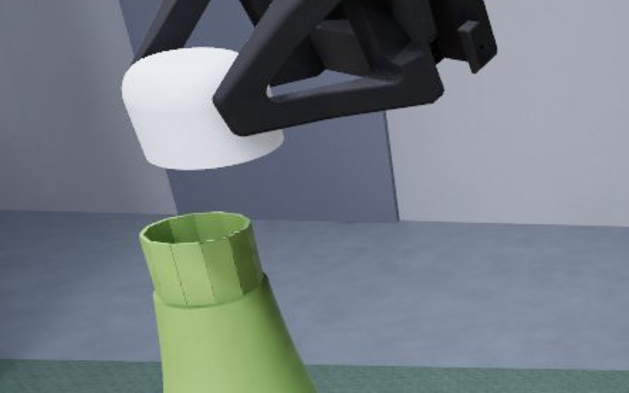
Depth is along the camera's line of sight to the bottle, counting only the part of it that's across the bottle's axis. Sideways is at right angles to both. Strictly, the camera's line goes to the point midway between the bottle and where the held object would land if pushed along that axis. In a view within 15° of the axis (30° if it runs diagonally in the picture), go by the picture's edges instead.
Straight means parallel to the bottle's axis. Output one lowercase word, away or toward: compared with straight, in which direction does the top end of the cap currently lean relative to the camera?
toward

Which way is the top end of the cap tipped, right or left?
It's tipped left.

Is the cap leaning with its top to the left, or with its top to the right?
Top to the left

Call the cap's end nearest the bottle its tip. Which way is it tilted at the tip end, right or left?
right

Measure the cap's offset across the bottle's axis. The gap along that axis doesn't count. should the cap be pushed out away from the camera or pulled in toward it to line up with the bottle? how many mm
pushed out away from the camera, 20.1 mm

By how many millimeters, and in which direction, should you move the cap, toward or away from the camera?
20.1 mm away from the camera

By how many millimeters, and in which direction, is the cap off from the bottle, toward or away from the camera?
20.1 mm toward the camera

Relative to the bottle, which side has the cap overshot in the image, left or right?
Right

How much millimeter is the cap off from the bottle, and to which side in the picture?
12.9 mm to the right

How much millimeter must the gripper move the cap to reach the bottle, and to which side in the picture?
12.9 mm to the left
